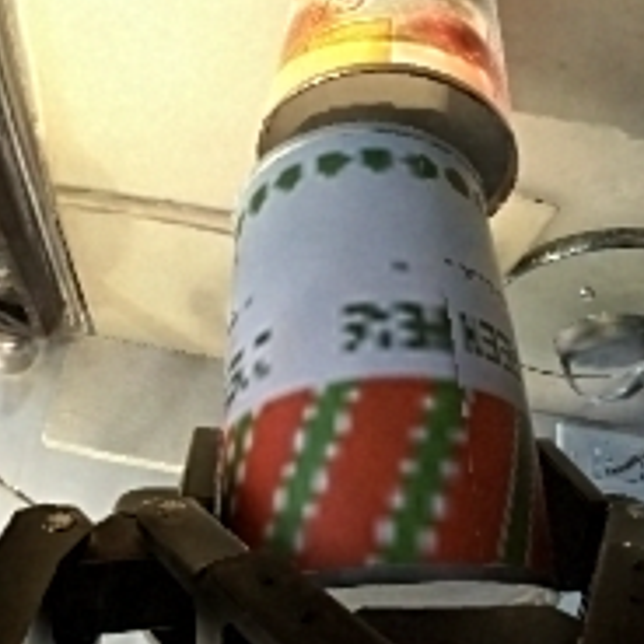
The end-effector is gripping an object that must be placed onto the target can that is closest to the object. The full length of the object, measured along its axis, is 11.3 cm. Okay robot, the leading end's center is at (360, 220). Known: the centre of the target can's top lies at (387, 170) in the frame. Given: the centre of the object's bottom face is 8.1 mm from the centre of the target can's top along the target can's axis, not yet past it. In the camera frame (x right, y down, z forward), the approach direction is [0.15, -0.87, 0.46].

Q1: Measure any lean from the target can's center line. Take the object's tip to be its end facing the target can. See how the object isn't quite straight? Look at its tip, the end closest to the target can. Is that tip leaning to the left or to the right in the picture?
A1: Left

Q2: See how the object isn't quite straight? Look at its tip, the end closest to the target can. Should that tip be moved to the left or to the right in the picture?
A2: Right

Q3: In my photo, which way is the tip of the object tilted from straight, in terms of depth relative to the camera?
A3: Away from the camera

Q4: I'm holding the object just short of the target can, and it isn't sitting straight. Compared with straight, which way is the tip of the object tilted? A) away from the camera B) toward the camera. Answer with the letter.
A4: A

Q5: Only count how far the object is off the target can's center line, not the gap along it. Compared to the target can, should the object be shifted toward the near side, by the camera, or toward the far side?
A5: Toward the near side, 14 mm.

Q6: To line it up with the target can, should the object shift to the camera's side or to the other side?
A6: the camera's side

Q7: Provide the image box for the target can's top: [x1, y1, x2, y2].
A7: [255, 68, 519, 247]

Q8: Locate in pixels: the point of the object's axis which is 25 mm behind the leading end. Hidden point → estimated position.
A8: (366, 288)

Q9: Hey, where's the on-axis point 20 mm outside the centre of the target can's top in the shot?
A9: (383, 225)

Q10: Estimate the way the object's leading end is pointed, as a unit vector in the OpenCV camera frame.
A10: [0.03, -0.82, 0.57]

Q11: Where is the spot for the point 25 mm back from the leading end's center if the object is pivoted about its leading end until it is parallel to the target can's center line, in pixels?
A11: (353, 293)

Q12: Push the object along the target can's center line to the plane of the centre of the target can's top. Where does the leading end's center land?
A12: (362, 199)
